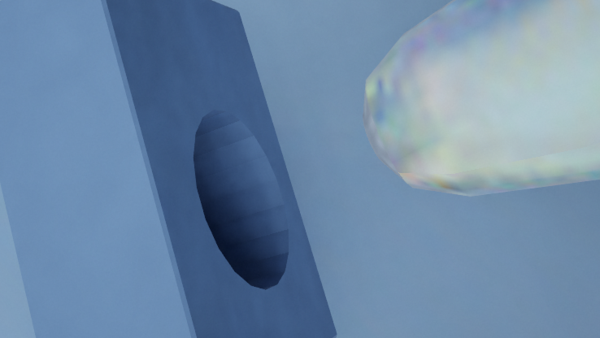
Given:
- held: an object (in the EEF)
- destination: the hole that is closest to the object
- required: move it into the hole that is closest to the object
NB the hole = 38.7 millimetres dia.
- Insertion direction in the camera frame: [-0.83, 0.32, 0.45]
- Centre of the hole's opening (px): (245, 196)
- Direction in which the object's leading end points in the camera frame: [-0.82, 0.37, 0.44]
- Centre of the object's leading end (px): (375, 138)
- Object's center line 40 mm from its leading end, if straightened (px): (581, 69)

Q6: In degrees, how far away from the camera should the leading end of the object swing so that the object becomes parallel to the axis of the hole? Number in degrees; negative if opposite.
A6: 0

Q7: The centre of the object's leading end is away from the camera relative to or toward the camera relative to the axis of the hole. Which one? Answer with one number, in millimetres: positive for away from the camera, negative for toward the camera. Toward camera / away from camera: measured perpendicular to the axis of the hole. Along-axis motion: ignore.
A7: 12.1
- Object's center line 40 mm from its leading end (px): (576, 58)
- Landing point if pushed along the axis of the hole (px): (262, 175)
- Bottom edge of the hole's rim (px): (274, 286)
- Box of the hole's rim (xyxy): [194, 109, 288, 288]

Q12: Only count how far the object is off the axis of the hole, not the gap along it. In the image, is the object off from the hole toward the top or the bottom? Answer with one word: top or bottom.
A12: top

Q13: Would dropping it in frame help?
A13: Yes
